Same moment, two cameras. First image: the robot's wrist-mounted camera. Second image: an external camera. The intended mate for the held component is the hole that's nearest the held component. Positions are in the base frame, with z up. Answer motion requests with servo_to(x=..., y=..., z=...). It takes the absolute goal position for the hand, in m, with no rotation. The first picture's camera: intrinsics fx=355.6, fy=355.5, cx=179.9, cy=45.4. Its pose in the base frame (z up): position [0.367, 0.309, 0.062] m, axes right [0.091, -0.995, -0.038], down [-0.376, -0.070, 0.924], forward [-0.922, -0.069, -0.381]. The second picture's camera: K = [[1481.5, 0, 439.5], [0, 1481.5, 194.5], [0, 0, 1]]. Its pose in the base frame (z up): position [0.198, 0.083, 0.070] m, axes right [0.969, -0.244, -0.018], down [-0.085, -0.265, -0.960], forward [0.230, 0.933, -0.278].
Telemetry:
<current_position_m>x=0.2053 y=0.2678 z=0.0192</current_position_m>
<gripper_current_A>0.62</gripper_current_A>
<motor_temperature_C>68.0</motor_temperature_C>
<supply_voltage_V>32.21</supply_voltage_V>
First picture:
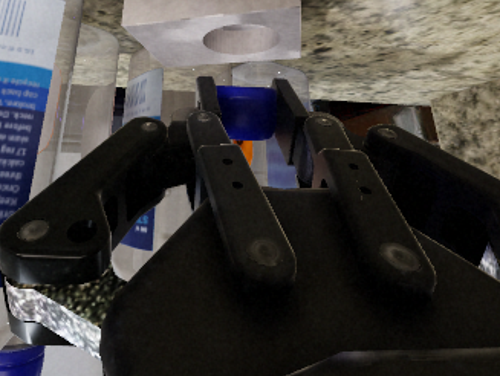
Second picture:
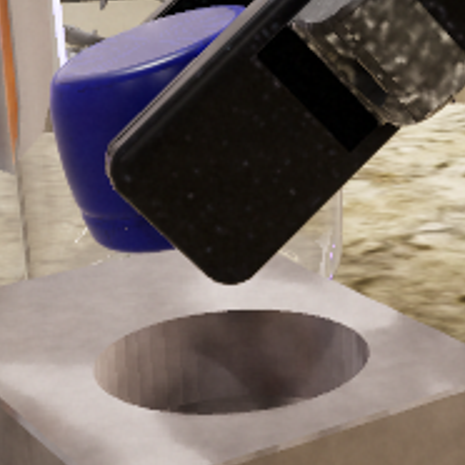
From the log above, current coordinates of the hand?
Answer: x=0.2053 y=0.2678 z=0.0192

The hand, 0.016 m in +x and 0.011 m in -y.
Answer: servo_to(x=0.2213, y=0.2568, z=0.0192)
